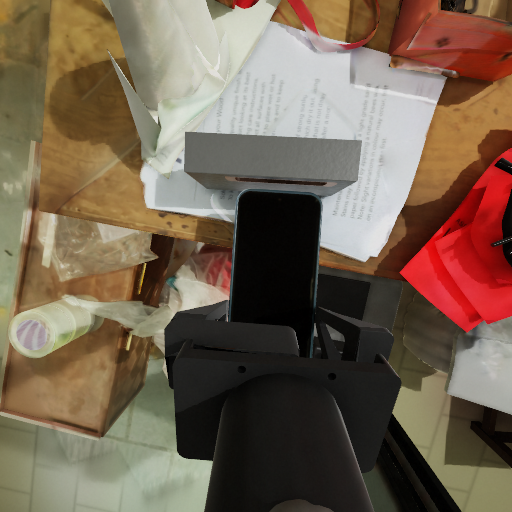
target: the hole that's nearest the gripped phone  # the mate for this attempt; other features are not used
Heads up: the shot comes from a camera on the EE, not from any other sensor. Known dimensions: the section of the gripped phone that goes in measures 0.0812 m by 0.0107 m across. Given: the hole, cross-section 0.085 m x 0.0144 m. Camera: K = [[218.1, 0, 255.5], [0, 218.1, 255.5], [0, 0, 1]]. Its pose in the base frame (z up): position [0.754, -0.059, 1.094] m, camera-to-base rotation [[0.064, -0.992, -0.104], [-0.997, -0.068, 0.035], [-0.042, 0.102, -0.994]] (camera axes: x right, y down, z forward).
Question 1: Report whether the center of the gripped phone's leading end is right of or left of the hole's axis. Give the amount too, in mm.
Right, 0.1 mm

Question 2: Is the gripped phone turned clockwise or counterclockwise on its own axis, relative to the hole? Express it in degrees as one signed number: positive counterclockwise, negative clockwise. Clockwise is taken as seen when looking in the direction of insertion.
-1

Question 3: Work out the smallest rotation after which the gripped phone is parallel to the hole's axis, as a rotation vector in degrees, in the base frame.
[0, -5, 0]

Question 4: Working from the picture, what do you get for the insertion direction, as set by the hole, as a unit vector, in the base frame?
[1.00, 0.00, 0.00]

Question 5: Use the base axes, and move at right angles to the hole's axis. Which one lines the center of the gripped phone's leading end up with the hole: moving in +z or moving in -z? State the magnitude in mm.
Unclear from this view: somewhere between 9.0 mm -z and 8.0 mm +z. I'd look again from closer, or from another side.

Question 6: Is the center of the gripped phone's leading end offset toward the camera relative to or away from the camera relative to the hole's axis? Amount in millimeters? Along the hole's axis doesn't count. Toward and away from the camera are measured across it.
Unclear from this view: probably between 13.0 mm toward and 4.0 mm away. A closer look or another angle would help.

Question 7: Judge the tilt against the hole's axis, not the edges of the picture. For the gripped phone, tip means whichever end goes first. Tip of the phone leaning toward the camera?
No

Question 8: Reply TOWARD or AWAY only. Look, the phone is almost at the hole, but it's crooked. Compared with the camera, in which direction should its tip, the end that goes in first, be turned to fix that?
TOWARD

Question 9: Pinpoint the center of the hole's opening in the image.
x=280, y=181

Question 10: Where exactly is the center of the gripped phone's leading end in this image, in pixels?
x=279, y=191

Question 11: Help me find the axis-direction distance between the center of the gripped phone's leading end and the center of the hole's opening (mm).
8.6 mm

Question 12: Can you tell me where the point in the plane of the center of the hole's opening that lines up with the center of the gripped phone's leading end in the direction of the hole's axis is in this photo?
x=280, y=181
